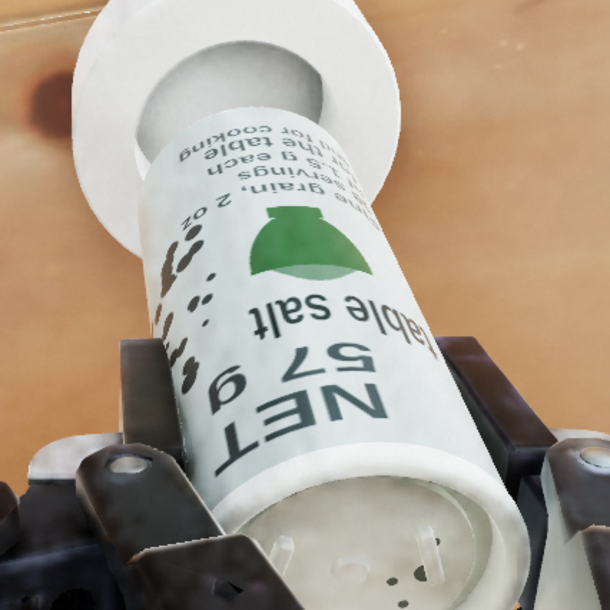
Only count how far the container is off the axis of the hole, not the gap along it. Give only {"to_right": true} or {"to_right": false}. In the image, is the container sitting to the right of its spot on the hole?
{"to_right": false}
